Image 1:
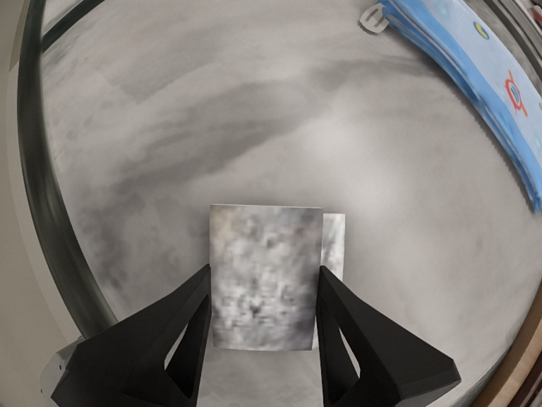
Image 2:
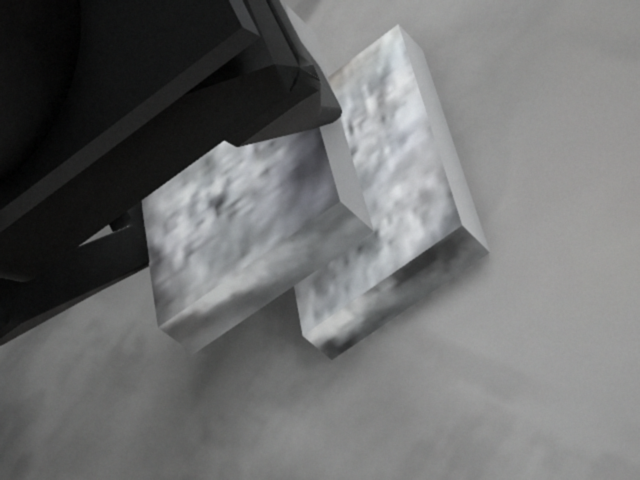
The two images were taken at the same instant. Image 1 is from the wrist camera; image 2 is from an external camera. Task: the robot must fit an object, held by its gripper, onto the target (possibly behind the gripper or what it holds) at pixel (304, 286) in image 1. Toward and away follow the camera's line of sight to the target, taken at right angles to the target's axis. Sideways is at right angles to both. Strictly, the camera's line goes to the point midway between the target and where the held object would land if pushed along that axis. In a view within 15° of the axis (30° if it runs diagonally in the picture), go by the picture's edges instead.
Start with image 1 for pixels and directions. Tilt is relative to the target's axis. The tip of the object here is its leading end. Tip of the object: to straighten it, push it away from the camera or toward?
Away
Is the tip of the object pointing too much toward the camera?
Yes
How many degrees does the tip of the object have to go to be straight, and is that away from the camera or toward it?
5°, away from the camera
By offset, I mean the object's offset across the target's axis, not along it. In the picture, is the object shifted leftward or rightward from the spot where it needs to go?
It's shifted leftward.
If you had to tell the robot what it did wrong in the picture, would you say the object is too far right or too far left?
I'd say it's too far left.
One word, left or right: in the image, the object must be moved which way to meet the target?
right
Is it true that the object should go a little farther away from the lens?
Yes
